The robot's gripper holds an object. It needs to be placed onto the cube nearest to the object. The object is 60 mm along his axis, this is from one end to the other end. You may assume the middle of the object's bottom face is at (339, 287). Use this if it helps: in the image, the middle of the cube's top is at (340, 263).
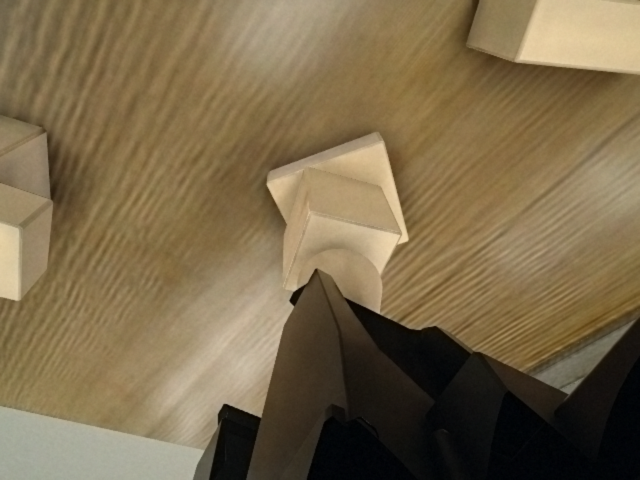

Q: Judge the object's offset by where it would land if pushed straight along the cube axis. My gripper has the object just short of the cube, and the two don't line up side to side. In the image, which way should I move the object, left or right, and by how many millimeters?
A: Right, 2 mm

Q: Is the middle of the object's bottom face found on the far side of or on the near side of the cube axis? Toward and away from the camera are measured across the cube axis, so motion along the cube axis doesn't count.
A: far side

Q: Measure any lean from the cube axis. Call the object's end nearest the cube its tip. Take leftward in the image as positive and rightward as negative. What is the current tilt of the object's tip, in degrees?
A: -5°

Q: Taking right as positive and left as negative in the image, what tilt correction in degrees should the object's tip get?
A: -5°

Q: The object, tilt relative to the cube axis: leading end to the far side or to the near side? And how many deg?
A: far side, 19°
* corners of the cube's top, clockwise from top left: (308, 211), (405, 233), (365, 304), (281, 290)
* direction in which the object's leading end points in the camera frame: [0.06, -0.32, 0.95]
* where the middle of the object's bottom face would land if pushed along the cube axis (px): (335, 266)
